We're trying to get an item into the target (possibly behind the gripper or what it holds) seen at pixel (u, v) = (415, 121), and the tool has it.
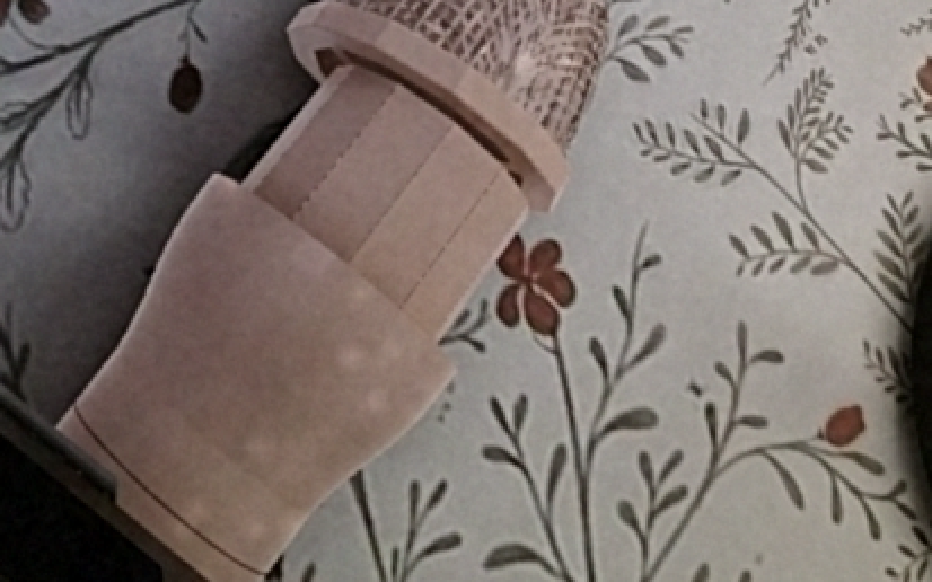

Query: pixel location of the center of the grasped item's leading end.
[430, 141]
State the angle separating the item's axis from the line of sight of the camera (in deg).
77
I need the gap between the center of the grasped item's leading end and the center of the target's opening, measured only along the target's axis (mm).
2.6
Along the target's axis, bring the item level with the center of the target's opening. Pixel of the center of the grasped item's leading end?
[439, 128]
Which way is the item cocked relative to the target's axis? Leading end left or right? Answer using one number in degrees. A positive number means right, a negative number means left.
+4
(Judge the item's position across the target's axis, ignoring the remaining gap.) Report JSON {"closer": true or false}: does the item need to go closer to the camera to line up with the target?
{"closer": false}
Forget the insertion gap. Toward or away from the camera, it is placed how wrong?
Too much toward the camera
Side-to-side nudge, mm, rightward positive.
-3.6 mm
